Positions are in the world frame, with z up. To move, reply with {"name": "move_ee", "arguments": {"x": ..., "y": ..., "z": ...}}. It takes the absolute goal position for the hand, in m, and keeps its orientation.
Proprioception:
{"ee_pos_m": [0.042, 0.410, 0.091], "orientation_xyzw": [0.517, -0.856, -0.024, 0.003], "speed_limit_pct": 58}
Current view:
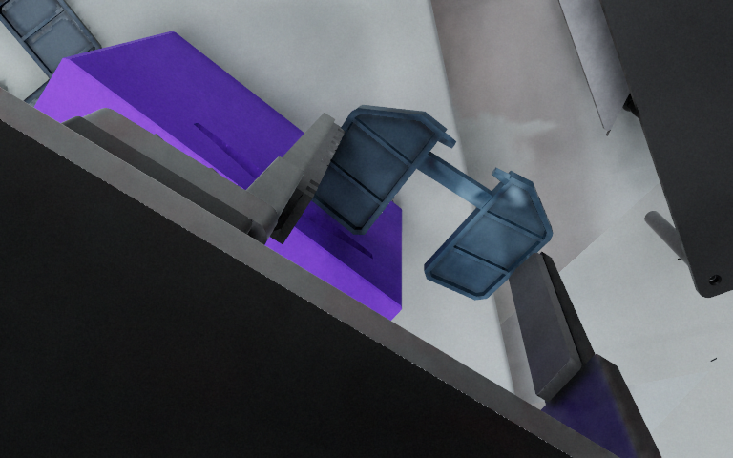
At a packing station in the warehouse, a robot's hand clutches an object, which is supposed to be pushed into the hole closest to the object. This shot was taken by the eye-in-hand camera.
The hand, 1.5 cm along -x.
{"name": "move_ee", "arguments": {"x": 0.027, "y": 0.410, "z": 0.091}}
